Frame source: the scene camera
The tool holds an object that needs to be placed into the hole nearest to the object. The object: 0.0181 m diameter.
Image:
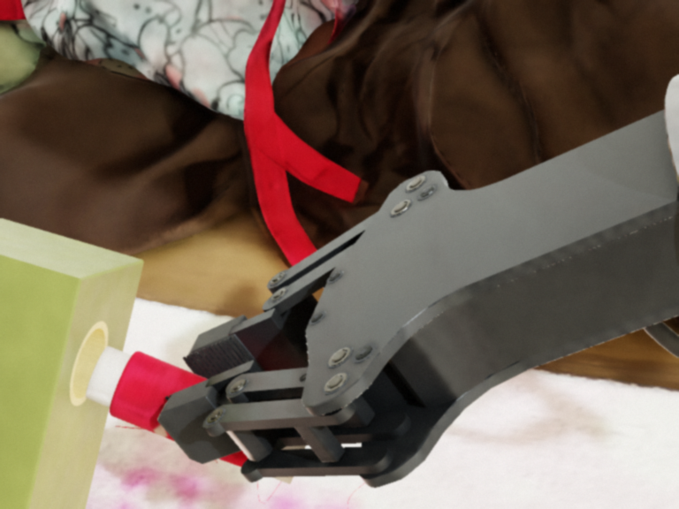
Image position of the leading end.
[96, 371]
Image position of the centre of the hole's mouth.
[89, 363]
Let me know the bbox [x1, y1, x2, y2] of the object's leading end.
[85, 345, 108, 398]
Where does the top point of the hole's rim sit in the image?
[100, 328]
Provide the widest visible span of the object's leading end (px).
57 px
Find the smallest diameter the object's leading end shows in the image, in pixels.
8 px
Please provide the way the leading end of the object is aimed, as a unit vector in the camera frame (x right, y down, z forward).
[-0.93, -0.37, 0.01]
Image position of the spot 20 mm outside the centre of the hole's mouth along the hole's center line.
[161, 385]
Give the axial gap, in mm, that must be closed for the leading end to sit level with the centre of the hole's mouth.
2 mm
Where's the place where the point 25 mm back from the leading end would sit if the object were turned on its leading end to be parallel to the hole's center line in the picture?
[186, 399]
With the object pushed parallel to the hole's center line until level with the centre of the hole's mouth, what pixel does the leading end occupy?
[88, 369]
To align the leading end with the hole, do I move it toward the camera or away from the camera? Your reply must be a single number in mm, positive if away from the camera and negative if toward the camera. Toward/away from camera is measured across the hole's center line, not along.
-1
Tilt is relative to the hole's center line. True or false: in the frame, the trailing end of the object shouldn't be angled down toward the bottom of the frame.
True
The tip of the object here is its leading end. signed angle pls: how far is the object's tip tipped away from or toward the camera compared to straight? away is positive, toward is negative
-10°
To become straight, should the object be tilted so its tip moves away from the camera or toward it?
It should be tilted so its tip moves away from the camera.
